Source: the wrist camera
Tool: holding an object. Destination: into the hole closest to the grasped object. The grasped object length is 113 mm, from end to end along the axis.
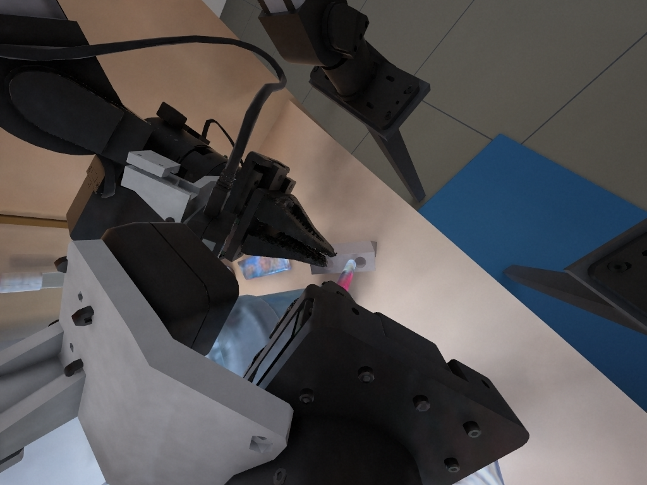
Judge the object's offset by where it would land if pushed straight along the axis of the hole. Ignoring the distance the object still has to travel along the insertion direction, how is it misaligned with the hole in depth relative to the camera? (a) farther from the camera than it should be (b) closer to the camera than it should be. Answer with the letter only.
b
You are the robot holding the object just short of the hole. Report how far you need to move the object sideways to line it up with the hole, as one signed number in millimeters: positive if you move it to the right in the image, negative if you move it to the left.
+9.0 mm
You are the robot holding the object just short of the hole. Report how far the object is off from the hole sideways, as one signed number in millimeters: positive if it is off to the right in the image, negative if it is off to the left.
-9.0 mm
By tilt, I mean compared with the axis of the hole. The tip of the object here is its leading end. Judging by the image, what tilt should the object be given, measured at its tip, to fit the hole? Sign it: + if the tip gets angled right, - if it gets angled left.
-8°
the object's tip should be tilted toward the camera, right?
yes
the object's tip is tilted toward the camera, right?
no
